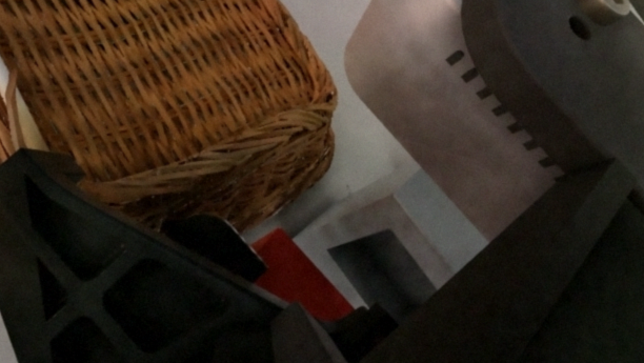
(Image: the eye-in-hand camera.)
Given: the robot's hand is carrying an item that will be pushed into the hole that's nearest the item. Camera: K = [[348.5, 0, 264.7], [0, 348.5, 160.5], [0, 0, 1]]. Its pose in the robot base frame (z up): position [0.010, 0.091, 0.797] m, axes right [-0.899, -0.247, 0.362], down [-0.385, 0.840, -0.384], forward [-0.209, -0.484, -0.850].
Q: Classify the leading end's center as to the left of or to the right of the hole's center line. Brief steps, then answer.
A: Leading end at (287, 281), hole at (388, 286)
Gap along the axis ≈ 28.9 mm
Pushed straight in, it lands at (326, 246)
Its miss has a component of 72.4 px to the left
Scale that way ≈ 2.21 px/mm
Offset = 72.4 / 2.21 = 32.8 mm
Answer: left

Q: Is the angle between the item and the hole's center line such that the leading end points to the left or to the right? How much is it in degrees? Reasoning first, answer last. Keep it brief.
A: Leading end at (287, 281)
10 mm back along its center line: (276, 297)
If it were straight, that would be at (272, 295)
The difference has a component of 4.6 px to the right
At about 2.27 px/mm, that's 4.6 / 2.27 = 2.0 mm
Its back end leans asin(2.0 / 10) = 12° that way, so its leading end points to the left
Answer: left, 12 deg

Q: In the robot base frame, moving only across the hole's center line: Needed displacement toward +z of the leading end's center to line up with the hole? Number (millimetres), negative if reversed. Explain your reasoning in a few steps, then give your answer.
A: Move to the right ≈ 32.7 mm, along [-0.77, 0.56, 0.30]
Move away from the viewer ≈ -14.0 mm, along [-0.25, 0.18, -0.95]
z: 32.7 × 0.3 + -14.0 × -0.95 = 23.1 mm
Answer: 23.1

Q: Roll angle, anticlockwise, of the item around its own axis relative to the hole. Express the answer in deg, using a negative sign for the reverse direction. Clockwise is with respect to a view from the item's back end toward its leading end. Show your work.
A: Across its leading end, its midline runs from (252, 243) to (322, 320)
Matched to the hole, that would run from (252, 243) to (323, 320)
So it's rolled about 1° clockwise
Answer: -1

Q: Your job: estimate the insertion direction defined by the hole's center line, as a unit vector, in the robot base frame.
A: [-0.58, -0.81, 0.00]

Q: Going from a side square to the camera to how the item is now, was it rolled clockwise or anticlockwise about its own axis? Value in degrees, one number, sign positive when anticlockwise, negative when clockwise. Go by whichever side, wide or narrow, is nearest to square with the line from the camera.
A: -18

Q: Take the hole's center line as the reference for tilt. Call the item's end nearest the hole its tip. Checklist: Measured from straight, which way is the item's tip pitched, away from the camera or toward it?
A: The tip is pitched 10° away from the camera.

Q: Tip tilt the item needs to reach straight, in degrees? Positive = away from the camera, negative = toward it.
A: -10°

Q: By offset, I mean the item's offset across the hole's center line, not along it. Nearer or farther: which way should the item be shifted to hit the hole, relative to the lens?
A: Nearer

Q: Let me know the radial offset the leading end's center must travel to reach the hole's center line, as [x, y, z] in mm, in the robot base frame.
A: [-21.9, 15.7, 23.3]
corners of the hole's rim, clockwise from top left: (326, 249), (390, 228), (473, 336), (387, 332)
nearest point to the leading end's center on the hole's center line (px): (350, 331)
